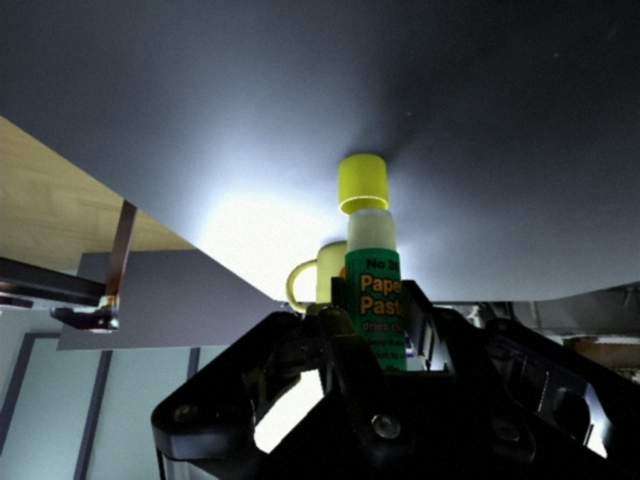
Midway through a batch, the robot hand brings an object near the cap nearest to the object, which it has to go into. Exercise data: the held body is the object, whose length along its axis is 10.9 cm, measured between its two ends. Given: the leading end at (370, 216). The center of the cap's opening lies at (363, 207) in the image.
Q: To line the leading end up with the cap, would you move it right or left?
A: Left
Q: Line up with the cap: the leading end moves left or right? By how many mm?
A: 3.8 mm left
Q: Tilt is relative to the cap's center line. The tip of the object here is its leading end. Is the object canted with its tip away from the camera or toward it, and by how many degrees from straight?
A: Tip away from the camera, 2°
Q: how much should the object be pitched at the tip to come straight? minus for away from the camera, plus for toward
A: +2°
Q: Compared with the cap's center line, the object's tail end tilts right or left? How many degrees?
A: 1 degree left
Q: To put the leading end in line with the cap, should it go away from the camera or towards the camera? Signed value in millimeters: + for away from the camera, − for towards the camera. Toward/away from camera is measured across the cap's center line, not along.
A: 6.4
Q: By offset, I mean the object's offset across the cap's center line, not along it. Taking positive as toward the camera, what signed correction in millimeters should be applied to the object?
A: -6.4 mm
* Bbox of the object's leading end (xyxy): [349, 206, 392, 225]
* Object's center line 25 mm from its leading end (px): (371, 257)
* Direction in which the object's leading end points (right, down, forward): [0.03, -0.93, 0.36]
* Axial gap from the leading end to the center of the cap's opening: 8.9 mm
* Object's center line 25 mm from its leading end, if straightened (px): (372, 258)
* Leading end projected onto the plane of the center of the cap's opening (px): (369, 202)
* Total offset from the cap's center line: 7.4 mm
